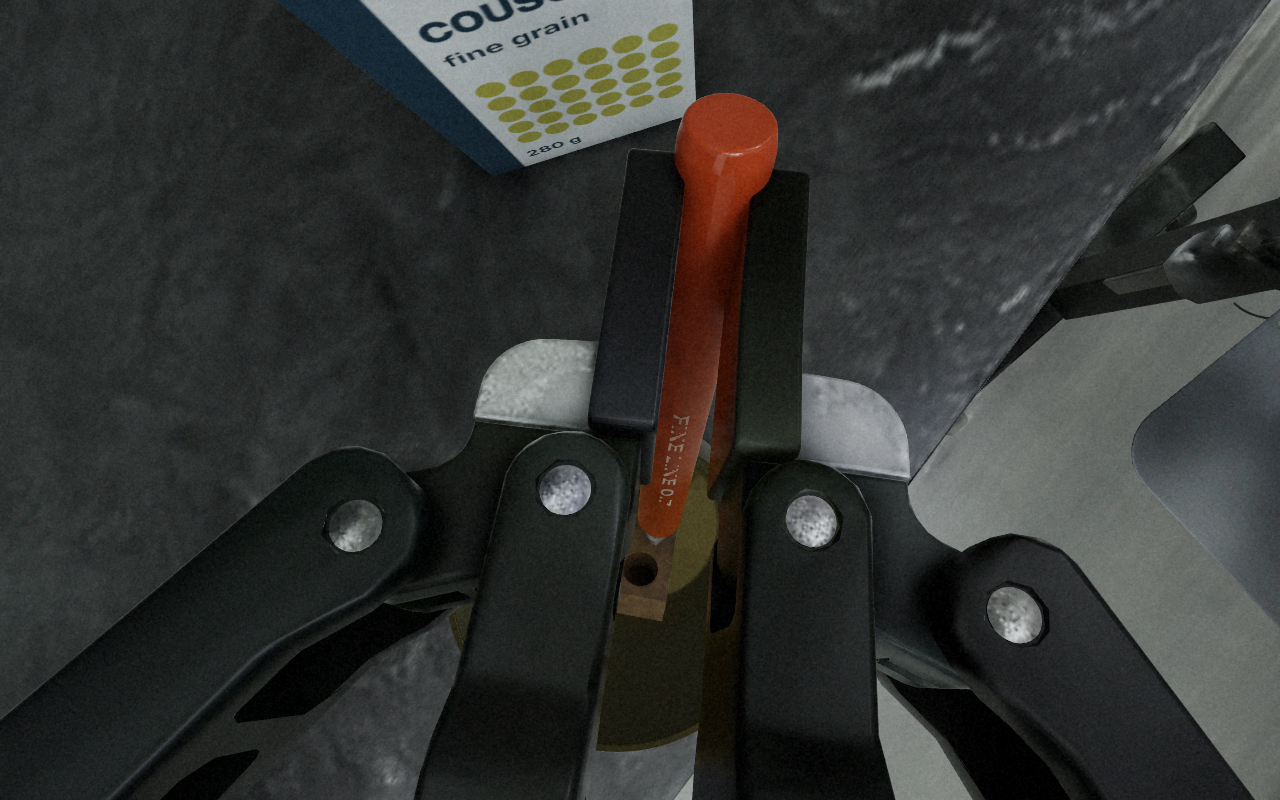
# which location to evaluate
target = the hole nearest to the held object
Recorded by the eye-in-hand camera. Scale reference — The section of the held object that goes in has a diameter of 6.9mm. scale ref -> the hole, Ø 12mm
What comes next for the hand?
Tilt the held object's tail end 5° to the far side, pivoting on its leading end. Move the held object 0.34 cm left and 0.22 cm to the far side. Then slide it straight in.

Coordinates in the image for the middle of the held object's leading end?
[654, 543]

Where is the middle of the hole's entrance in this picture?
[640, 568]

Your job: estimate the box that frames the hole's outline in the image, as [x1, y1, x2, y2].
[622, 552, 657, 585]

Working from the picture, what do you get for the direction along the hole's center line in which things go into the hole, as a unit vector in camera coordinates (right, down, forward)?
[-0.05, 0.58, 0.81]

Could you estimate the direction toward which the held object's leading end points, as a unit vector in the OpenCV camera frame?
[-0.04, 0.51, 0.86]

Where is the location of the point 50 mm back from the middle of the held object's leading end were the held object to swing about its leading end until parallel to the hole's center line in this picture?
[667, 460]

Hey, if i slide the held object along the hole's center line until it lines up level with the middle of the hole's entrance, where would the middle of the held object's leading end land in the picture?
[649, 576]

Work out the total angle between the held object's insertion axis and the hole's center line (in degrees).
5°
